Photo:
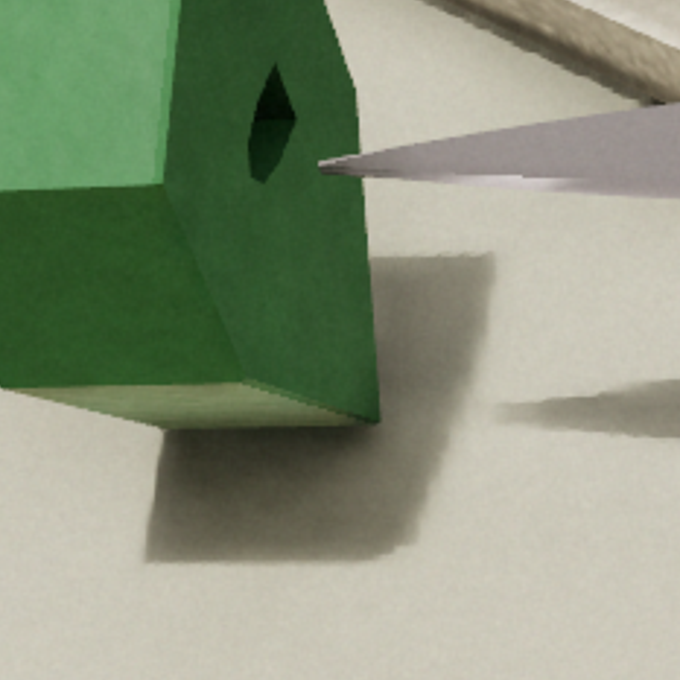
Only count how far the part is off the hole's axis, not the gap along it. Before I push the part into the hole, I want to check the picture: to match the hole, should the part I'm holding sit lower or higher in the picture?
higher
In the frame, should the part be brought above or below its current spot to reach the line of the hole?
Above
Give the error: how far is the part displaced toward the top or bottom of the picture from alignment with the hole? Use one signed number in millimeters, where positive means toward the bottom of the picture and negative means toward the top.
+3.0 mm
